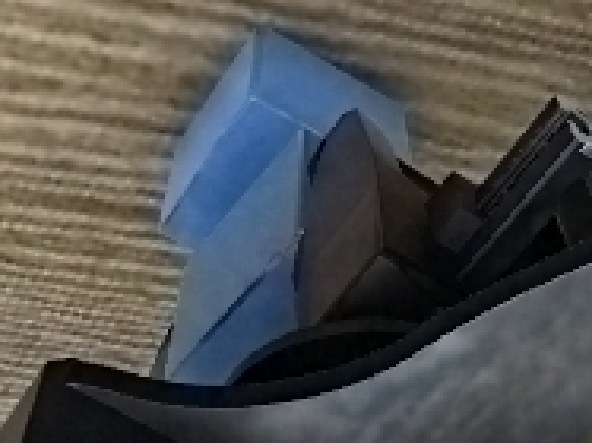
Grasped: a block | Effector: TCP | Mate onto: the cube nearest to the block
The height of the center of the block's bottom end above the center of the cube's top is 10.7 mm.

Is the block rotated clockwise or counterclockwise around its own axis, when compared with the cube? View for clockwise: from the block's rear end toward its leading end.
Clockwise
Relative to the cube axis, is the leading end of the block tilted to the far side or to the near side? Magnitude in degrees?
Far side, 1 degree
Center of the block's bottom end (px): (319, 249)
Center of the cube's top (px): (285, 211)
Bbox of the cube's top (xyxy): [154, 91, 419, 317]
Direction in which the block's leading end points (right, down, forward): [0.00, -0.42, 0.91]
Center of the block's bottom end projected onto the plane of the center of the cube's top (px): (318, 212)
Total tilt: 2 degrees
